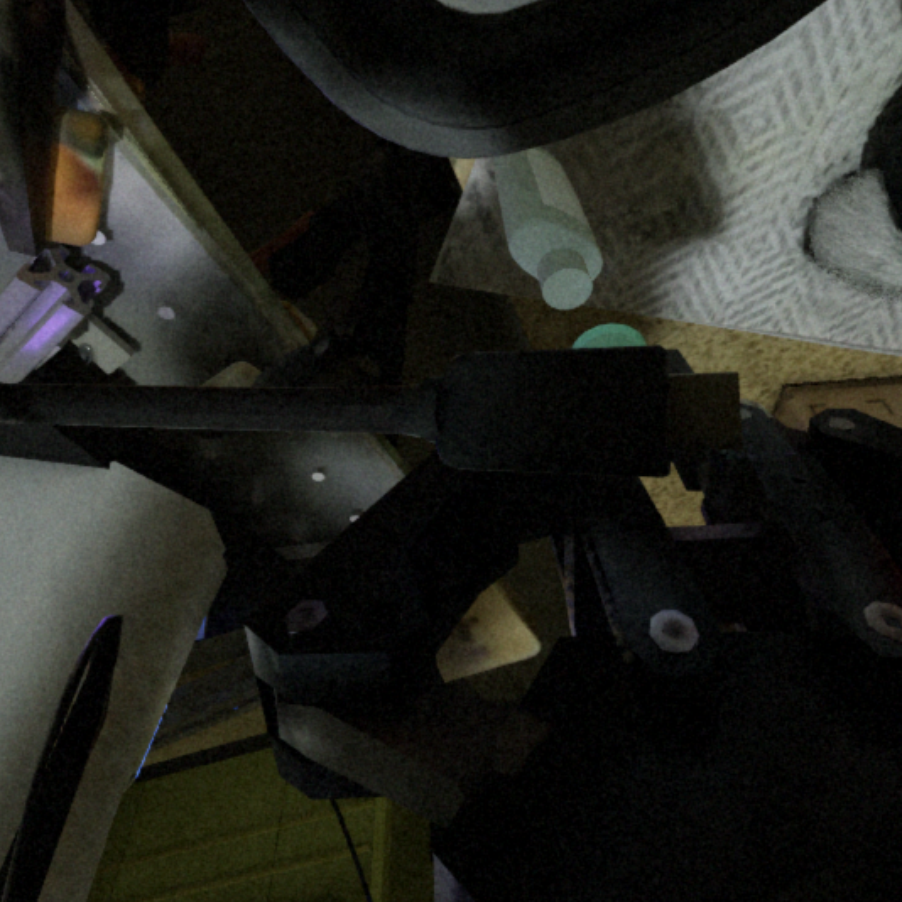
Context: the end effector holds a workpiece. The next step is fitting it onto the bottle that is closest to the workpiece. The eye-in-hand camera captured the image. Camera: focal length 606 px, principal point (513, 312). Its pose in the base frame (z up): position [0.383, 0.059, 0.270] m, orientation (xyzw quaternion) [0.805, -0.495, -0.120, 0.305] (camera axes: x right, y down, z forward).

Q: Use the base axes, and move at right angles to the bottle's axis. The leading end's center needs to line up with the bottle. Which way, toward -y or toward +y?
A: +y
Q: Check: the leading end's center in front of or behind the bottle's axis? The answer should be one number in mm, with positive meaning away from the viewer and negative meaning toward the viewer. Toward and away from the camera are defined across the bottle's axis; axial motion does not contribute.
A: -1.8
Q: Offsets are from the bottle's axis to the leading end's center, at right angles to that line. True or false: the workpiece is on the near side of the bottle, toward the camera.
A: True
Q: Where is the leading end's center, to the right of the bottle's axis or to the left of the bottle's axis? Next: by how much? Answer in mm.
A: right, 6.0 mm
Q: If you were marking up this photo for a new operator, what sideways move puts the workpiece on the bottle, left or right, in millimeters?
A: Left, 6.0 mm
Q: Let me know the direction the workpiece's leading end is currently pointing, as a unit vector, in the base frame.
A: [0.03, -0.05, -1.00]
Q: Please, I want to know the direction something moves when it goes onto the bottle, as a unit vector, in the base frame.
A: [0.00, 0.00, -1.00]
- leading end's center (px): (608, 352)
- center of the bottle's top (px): (567, 289)
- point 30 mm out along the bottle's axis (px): (584, 346)
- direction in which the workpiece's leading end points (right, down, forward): [-0.05, -0.62, 0.79]
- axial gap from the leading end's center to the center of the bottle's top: 37.5 mm
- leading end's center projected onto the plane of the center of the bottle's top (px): (582, 280)
